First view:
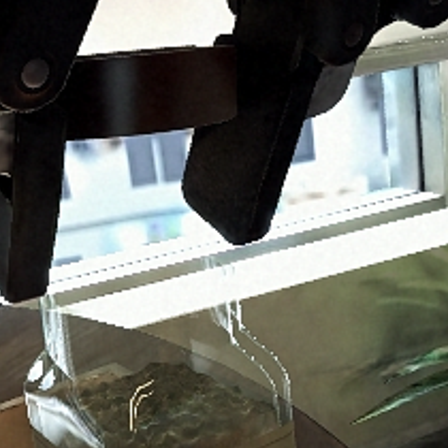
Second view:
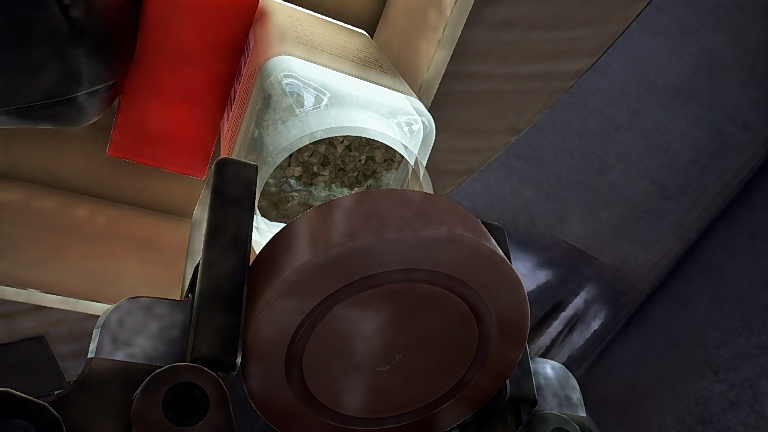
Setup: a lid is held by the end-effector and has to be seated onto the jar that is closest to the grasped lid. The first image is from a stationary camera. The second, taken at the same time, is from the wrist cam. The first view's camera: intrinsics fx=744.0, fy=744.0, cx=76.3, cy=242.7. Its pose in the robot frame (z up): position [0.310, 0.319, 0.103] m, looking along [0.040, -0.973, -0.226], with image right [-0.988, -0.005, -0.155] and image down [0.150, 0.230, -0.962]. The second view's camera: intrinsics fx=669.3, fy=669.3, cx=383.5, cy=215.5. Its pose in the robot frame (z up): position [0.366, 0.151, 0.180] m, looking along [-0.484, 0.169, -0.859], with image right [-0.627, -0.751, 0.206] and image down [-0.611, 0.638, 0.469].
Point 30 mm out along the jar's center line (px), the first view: (112,126)

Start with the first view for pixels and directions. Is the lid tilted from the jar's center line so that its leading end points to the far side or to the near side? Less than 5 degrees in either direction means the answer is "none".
none
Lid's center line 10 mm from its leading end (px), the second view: (388,344)

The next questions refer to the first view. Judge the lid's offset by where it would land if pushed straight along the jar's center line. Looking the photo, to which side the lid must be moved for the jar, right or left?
Left

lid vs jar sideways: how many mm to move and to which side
0.7 mm, left

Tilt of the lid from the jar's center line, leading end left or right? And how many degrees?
Left, 4 degrees

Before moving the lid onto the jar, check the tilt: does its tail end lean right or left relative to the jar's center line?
Right
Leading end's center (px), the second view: (374,303)
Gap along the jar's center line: 30.3 mm
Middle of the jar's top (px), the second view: (342,215)
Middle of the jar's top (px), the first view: (134,280)
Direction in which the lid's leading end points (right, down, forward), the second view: [-0.23, -0.52, 0.82]
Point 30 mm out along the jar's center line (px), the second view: (370,300)
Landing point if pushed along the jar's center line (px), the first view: (138,279)
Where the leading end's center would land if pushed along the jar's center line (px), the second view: (345,217)
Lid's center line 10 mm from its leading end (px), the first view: (112,68)
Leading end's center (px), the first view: (116,123)
